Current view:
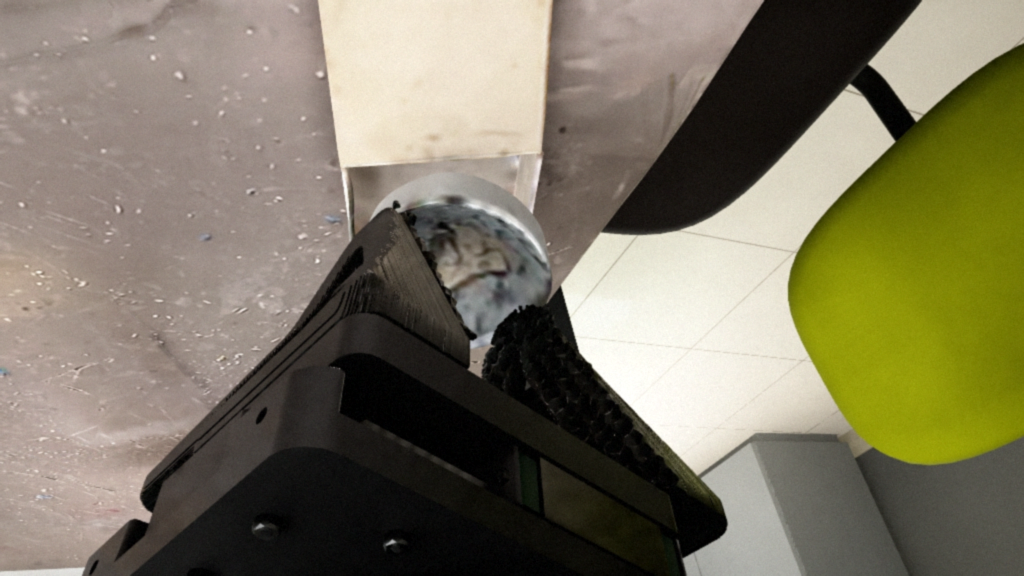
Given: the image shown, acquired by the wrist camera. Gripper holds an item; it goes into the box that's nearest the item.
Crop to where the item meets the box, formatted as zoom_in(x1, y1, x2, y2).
zoom_in(240, 0, 680, 440)
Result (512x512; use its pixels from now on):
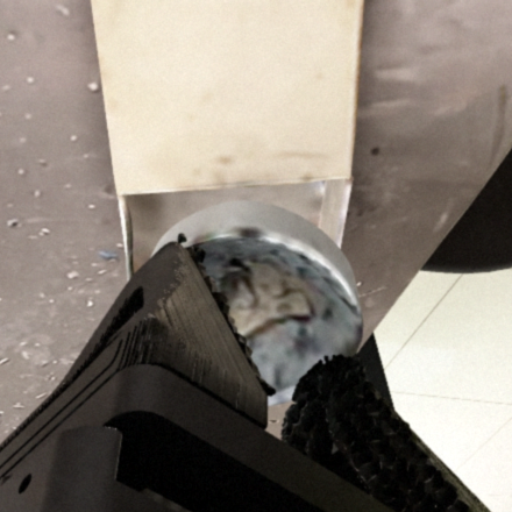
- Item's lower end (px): (256, 287)
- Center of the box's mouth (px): (235, 261)
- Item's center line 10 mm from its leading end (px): (252, 317)
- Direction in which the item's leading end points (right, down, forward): [0.04, -0.71, 0.71]
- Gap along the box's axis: 15.8 mm
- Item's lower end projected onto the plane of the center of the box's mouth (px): (246, 235)
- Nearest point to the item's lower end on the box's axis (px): (244, 311)
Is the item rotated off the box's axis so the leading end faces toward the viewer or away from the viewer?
Away
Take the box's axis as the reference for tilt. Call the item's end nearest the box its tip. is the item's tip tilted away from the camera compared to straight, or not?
yes
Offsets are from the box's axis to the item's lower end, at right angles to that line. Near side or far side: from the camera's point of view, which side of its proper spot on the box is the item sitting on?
Near side
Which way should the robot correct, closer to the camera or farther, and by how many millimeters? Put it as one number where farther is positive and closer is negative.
+8.5 mm
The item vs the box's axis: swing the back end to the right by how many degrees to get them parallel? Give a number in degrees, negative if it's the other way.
12
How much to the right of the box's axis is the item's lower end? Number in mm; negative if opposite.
3.8
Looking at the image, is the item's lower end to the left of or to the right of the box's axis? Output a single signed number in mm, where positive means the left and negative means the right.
-3.8
